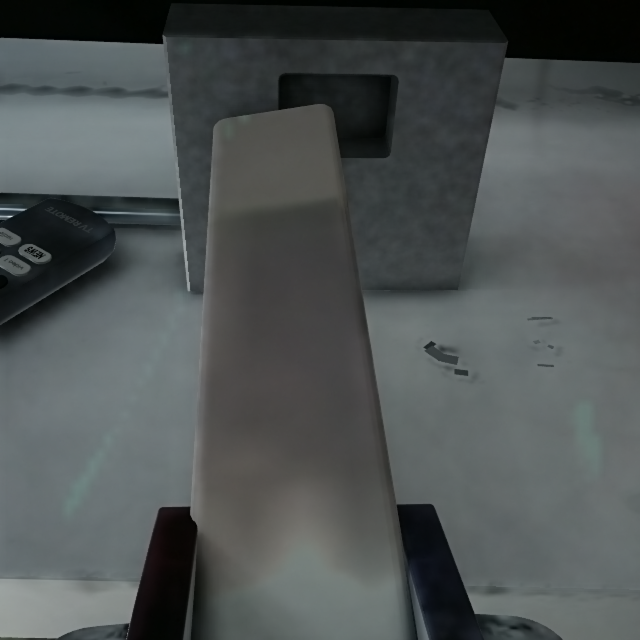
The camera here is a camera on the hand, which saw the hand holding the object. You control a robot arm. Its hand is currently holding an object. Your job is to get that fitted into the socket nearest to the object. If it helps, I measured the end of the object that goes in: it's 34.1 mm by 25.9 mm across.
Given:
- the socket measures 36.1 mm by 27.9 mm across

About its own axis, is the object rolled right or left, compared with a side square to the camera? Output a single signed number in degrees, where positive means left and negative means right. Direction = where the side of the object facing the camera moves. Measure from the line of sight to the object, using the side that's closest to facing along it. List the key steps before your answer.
Across its leading end, its midline runs from (226, 156) to (333, 139)
Square to the camera, that would run from (224, 149) to (334, 146)
So it's rolled about 8° left
Final answer: 8

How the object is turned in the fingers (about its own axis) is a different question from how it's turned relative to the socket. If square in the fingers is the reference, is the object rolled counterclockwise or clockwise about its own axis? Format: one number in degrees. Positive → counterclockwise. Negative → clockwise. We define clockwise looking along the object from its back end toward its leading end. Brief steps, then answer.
Across its leading end, its midline runs from (226, 156) to (333, 139)
Square in the fingers, that would run from (224, 147) to (334, 148)
So it's rolled about 11° counterclockwise
Final answer: 11

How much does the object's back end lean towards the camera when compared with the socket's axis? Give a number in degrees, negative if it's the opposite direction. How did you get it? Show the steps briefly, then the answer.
If it were straight, the object would be seen about 28° from end-on
It's seen about 32° from end-on
Its back end leans 32 - 28 = 4° farther from the camera, so its leading end points closer to the camera
Final answer: -4

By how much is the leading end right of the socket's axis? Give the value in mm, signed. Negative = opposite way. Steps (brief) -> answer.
Leading end at (279, 148), socket at (336, 117)
Gap along the axis ≈ 16.4 mm
Pushed straight in, it lands at (279, 122)
Its miss has a component of 58.0 px left
Scale that way ≈ 3.23 px/mm
Offset = 58.0 / 3.23 = 18.0 mm
Final answer: -18.0

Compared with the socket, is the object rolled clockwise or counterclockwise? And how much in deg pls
10° counterclockwise

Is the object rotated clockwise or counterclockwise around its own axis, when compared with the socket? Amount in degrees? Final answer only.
10° counterclockwise
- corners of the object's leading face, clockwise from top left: (215, 117), (328, 100), (339, 176), (235, 191)
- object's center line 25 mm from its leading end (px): (281, 198)
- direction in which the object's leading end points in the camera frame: [-0.06, -0.70, 0.71]
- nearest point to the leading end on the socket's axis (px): (340, 142)
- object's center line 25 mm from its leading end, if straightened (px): (281, 193)
